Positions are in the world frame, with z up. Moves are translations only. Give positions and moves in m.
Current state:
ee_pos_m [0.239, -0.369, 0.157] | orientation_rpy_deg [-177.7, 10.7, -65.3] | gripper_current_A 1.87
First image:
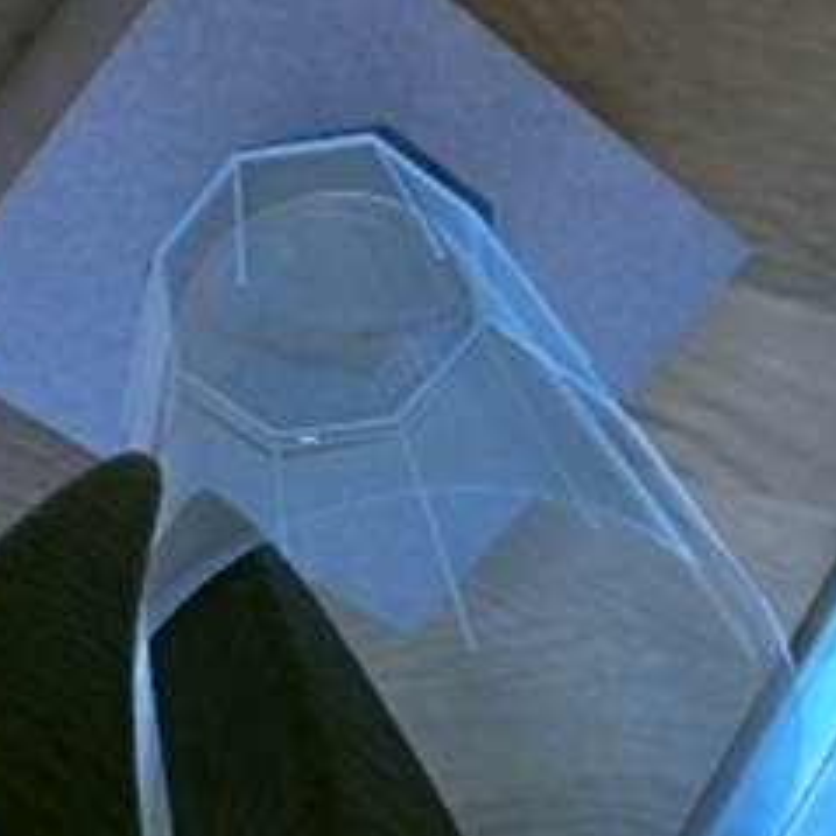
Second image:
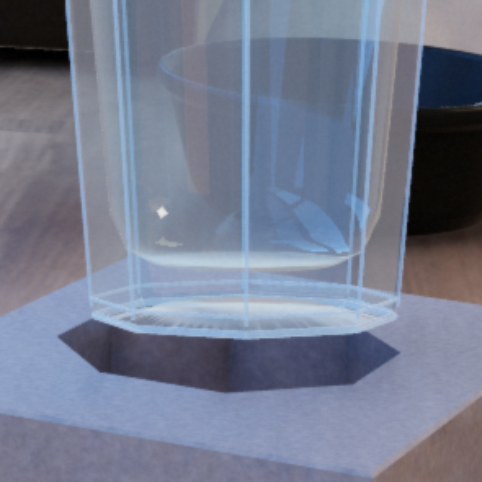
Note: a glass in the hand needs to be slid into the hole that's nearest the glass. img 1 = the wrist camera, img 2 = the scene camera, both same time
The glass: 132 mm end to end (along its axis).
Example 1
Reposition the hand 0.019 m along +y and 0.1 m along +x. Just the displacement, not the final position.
[0.100, 0.019, 0.000]

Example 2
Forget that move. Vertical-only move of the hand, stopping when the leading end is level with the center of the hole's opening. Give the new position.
[0.239, -0.369, 0.153]
